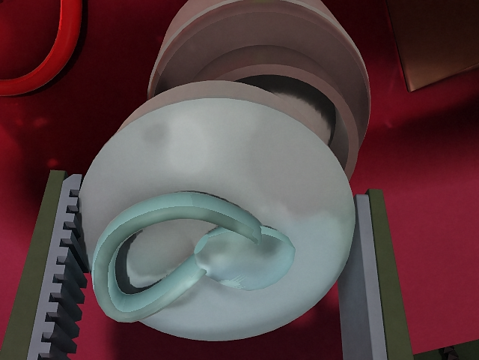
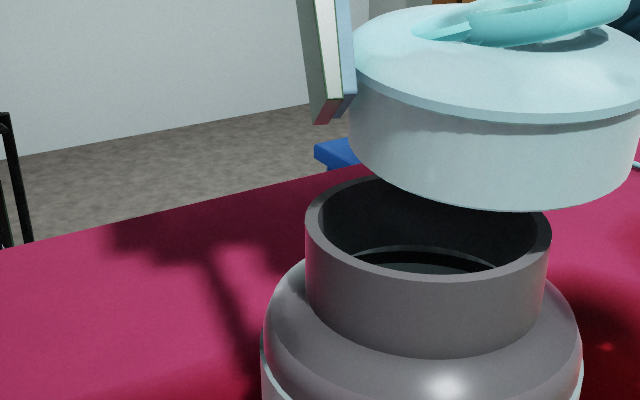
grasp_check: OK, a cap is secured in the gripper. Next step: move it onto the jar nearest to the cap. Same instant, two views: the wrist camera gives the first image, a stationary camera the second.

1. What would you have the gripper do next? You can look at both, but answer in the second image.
Swing the cap's rear end 5° away from the viewer, pivoting on its leading end. Shift the cap 11.9 mm to the left and 8.7 mm toward the viewer. Then guide it straight on.
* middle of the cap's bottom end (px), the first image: (217, 192)
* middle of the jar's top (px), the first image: (265, 155)
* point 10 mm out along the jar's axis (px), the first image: (267, 171)
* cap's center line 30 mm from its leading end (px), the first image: (216, 251)
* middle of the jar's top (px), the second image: (425, 218)
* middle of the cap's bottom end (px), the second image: (484, 142)
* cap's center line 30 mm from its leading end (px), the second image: (503, 14)
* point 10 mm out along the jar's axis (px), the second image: (428, 179)
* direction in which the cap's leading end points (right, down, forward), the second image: [-0.01, 0.86, 0.51]
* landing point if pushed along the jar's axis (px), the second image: (477, 207)
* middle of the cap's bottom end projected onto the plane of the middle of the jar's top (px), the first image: (218, 163)

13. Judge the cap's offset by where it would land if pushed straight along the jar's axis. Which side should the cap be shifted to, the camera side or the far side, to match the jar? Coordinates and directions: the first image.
The camera side, 2.0 mm.

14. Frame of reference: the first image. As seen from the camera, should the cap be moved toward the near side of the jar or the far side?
near

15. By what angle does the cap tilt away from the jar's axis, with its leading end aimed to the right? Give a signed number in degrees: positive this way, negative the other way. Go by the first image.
-1
